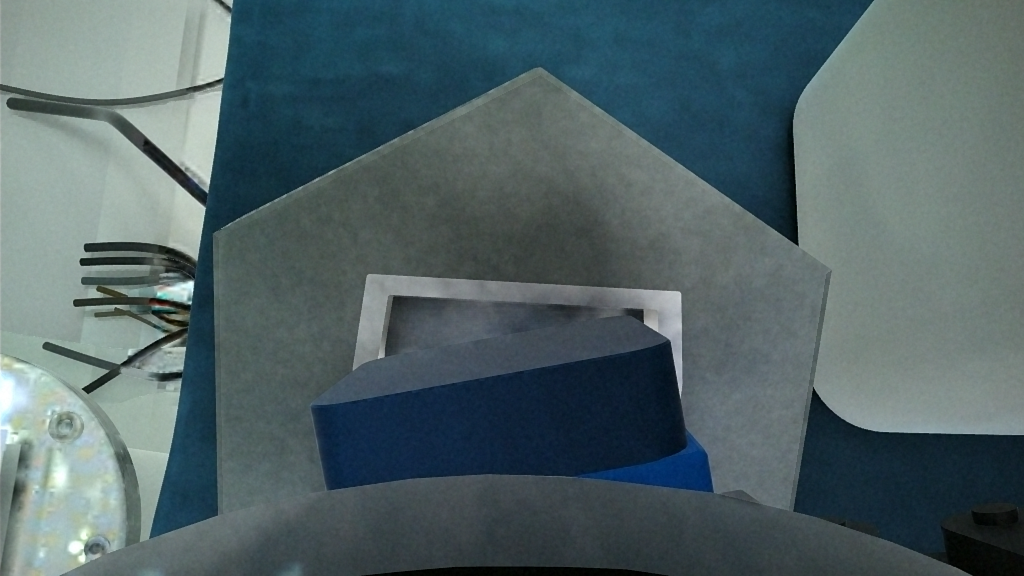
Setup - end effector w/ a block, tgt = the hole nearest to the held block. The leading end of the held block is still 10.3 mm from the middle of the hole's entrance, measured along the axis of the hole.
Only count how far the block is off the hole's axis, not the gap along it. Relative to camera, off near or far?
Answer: Far
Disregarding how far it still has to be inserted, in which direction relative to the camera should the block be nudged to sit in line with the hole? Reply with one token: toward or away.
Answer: toward
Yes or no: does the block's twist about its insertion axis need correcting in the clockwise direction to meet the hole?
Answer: Yes
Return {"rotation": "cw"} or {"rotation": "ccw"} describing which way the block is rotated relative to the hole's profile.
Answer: {"rotation": "ccw"}
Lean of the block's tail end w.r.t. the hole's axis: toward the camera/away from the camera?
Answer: toward
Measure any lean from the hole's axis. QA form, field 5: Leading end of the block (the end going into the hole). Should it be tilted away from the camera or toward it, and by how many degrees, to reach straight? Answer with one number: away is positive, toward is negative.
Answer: -11°
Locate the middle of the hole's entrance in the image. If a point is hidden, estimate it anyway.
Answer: (515, 420)
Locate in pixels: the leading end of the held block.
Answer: (519, 456)
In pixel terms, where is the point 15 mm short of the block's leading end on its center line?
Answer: (519, 473)
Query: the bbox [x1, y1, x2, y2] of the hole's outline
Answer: [370, 294, 668, 535]
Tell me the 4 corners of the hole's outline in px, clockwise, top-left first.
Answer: (377, 294), (668, 310), (642, 535), (370, 524)
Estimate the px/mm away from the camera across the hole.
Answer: 3.9
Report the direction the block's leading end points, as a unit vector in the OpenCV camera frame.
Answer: [0.01, -0.05, 1.00]
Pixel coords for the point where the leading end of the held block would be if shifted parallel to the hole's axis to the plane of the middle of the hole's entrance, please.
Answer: (517, 437)
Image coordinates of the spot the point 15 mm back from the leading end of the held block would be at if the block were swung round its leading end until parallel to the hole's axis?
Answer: (522, 486)
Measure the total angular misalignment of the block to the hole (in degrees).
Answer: 12°
